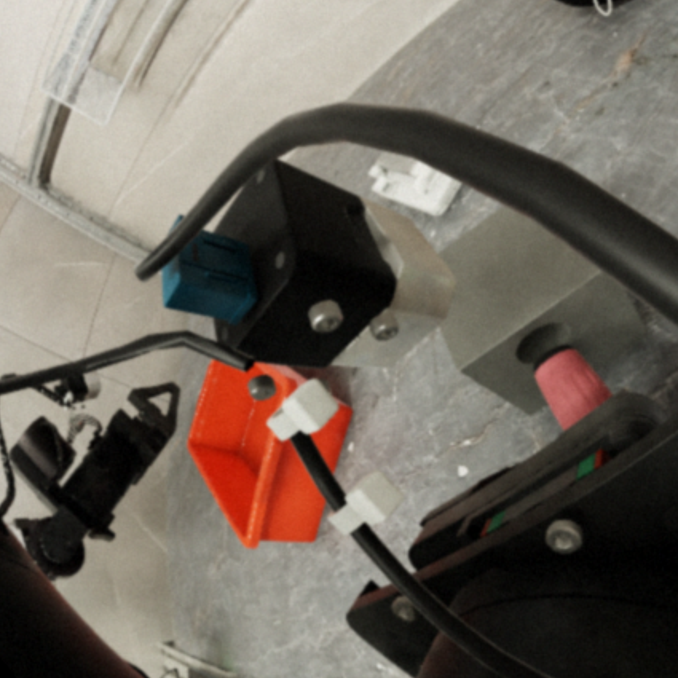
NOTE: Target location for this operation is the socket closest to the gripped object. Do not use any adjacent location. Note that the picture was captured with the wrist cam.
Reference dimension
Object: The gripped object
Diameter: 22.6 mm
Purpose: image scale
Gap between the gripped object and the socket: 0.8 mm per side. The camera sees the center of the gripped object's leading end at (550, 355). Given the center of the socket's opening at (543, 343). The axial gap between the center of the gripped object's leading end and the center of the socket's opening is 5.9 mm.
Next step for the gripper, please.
Swing the gripped object's rear end 2° left and 11° toward the camera, pivoting on its leading end. Then guide it straight in.
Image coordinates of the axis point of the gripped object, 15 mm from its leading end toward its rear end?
(570, 385)
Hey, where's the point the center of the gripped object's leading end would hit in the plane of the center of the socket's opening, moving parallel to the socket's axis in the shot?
(543, 344)
